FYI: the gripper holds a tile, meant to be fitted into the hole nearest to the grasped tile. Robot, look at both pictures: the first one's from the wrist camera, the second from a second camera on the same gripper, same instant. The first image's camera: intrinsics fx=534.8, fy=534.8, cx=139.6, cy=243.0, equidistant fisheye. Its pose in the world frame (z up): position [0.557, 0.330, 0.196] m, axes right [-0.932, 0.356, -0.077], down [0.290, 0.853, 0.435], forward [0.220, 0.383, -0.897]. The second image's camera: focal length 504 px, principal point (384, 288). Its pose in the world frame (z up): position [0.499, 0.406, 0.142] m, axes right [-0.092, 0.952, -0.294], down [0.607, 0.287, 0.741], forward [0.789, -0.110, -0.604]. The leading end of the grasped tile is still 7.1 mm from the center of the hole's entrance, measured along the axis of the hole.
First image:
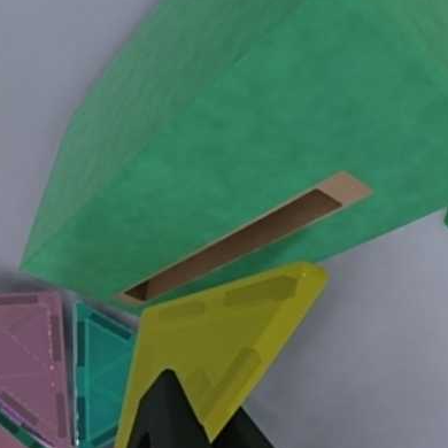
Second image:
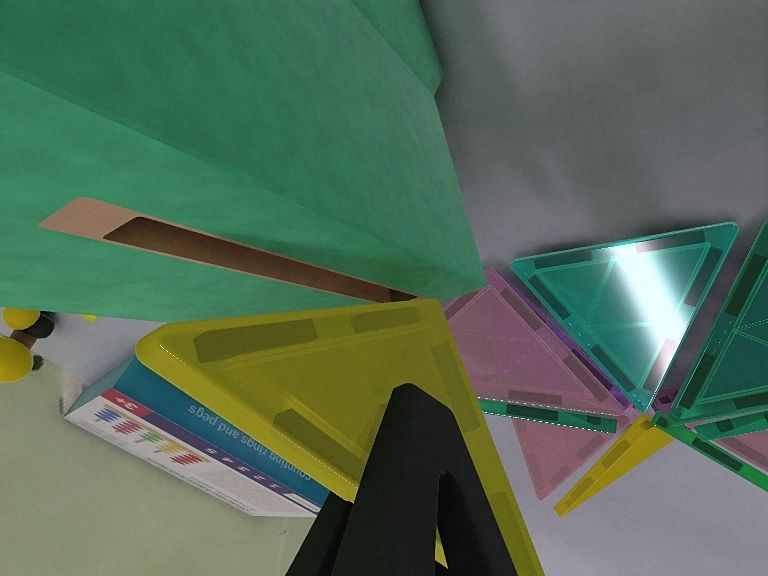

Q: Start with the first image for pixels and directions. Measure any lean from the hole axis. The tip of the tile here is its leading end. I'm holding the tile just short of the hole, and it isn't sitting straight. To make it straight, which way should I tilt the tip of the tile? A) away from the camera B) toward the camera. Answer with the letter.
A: A
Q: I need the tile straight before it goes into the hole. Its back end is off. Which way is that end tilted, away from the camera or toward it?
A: Away from the camera.
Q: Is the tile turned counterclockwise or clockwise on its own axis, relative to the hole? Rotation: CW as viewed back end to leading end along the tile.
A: counterclockwise
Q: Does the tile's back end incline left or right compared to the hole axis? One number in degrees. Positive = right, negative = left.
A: -1
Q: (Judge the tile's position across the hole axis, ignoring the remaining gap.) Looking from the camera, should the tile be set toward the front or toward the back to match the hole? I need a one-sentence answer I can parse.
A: It should be set toward the front.
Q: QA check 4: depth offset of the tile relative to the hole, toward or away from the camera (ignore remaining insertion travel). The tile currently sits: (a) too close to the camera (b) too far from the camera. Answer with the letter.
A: b
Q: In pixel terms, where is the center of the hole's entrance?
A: (210, 258)
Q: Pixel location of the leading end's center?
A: (213, 293)
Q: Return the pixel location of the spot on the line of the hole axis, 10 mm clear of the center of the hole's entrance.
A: (203, 299)
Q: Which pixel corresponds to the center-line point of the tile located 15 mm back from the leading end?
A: (201, 359)
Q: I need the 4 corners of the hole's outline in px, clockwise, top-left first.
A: (122, 293), (316, 187), (344, 205), (144, 301)
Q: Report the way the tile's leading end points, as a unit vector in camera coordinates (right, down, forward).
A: [0.20, -0.93, 0.31]
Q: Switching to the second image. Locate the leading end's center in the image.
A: (335, 311)
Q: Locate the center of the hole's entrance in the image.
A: (312, 277)
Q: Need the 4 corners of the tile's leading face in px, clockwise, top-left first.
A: (132, 338), (158, 322), (437, 297), (418, 305)
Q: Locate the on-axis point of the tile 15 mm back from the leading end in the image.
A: (363, 394)
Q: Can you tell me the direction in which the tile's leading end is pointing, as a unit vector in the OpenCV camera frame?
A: [-0.34, -0.92, 0.18]
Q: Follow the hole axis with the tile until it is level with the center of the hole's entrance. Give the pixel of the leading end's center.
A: (327, 273)
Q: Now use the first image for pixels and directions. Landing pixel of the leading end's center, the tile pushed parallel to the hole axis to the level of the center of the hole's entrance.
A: (217, 264)
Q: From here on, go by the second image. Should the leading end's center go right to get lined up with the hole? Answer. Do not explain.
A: no
